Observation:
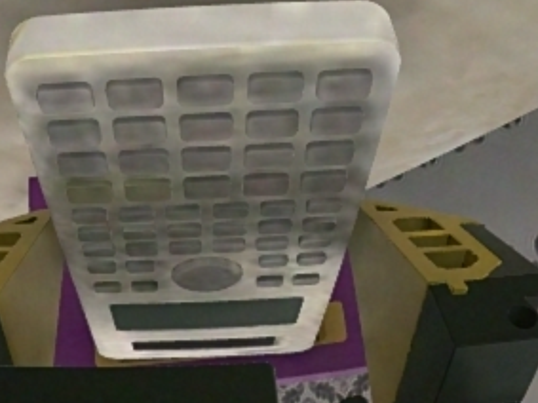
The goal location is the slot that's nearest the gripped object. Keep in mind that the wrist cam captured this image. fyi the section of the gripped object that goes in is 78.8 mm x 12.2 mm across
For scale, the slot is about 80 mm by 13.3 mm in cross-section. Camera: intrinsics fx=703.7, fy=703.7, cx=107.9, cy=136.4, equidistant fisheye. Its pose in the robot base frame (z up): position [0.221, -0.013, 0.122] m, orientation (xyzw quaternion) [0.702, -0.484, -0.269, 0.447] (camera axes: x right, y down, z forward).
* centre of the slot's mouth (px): (220, 336)
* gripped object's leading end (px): (205, 342)
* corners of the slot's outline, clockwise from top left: (114, 329), (322, 306), (326, 340), (116, 363)
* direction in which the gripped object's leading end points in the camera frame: [0.12, 0.60, 0.79]
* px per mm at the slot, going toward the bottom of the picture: 2.6

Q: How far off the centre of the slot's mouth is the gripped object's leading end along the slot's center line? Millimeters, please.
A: Unclear when looking along the axis: roughly 0 to 17 mm. A side view would settle it.
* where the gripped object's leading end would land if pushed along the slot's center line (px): (205, 343)

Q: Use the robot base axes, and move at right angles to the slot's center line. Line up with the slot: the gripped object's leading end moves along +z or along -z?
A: -z

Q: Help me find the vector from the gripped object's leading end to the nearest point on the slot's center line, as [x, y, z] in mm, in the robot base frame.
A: [3.0, -5.0, -2.2]

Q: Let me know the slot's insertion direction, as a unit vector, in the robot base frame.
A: [-0.86, -0.51, 0.00]

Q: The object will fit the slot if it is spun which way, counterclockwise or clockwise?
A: counterclockwise

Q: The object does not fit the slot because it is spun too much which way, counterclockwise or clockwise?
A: clockwise

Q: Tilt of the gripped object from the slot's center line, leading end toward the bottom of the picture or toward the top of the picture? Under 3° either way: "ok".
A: down

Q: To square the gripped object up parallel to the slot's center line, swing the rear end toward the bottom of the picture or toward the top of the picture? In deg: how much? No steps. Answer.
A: down, 11°

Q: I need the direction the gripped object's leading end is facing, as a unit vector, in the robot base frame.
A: [-0.86, -0.48, 0.18]
